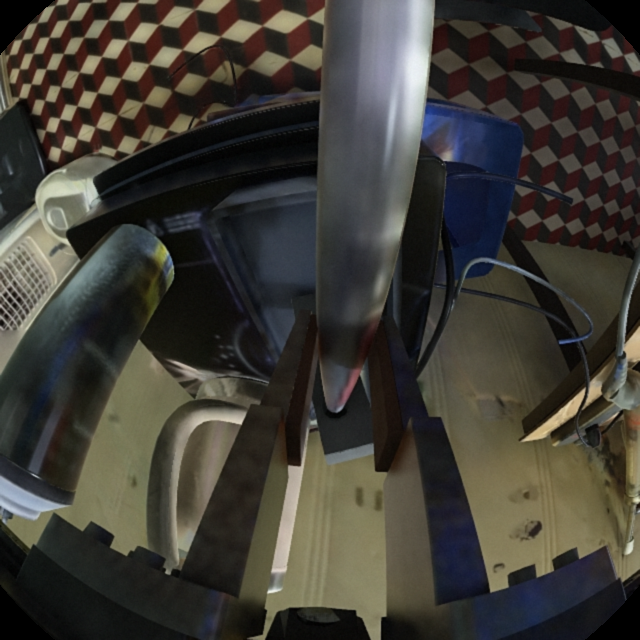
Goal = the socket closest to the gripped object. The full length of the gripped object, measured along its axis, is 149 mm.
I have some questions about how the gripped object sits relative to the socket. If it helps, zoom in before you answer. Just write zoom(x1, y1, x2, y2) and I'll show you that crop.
zoom(280, 350, 380, 450)
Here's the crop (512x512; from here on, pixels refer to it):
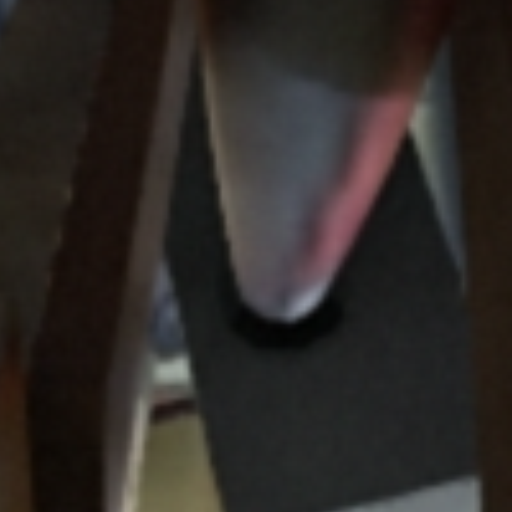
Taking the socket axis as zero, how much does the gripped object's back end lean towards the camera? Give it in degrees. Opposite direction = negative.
0
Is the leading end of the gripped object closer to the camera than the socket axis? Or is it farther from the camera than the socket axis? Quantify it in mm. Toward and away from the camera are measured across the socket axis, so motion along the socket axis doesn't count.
closer, 0.5 mm
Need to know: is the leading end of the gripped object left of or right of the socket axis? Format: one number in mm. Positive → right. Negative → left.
-0.1
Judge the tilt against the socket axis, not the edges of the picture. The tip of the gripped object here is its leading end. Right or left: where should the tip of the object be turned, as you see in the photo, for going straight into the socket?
right
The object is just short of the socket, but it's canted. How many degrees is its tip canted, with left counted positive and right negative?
+7°
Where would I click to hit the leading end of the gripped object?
(281, 278)
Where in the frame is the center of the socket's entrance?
(283, 287)
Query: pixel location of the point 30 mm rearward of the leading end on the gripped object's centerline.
(311, 85)
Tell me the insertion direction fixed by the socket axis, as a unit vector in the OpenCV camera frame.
[0.10, 0.67, 0.74]
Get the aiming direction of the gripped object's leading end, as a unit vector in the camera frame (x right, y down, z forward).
[-0.03, 0.69, 0.73]
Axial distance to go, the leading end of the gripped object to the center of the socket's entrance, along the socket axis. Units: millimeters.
3.0 mm
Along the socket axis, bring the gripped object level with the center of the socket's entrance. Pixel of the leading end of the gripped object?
(282, 292)
